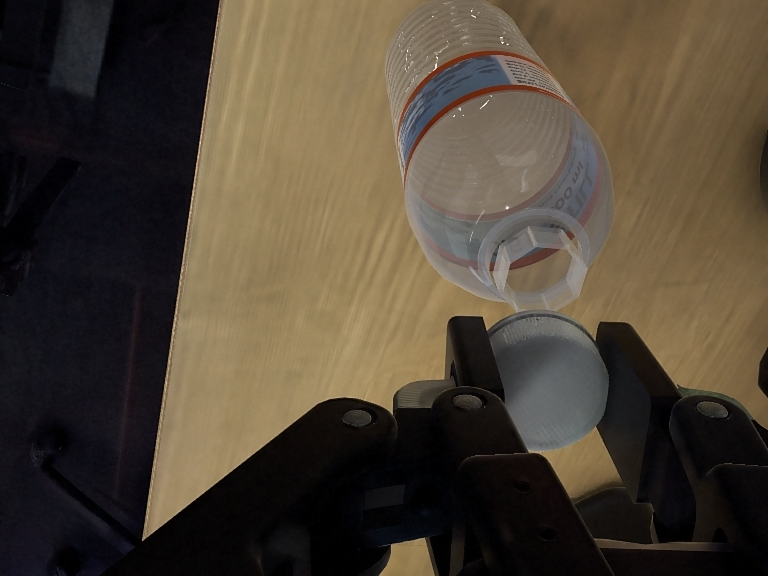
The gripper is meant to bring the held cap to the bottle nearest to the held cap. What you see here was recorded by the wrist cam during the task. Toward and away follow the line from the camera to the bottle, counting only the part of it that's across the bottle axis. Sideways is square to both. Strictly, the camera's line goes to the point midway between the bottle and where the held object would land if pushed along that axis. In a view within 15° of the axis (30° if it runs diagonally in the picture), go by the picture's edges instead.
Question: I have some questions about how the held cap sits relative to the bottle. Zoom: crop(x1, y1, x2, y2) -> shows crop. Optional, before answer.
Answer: crop(320, 170, 660, 510)
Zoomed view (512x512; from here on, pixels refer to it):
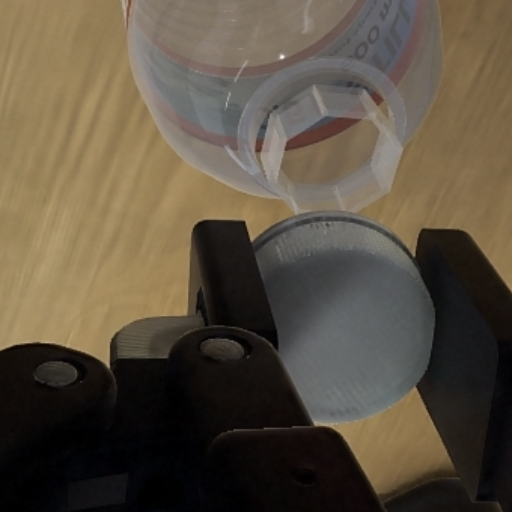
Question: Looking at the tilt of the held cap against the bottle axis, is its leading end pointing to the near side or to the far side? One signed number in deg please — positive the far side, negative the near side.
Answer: +14
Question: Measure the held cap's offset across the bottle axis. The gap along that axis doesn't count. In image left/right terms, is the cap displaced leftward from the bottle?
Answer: Yes
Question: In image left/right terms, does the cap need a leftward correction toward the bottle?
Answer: No
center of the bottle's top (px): [335, 165]
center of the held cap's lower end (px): [323, 300]
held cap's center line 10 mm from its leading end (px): [335, 332]
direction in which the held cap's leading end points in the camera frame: [0.02, -0.34, 0.94]
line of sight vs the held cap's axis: 27°
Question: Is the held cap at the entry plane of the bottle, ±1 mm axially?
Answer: no
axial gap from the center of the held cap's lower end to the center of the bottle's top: 36 mm
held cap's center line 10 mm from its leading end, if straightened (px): [338, 346]
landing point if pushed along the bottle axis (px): [278, 167]
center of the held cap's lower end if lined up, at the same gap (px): [390, 298]
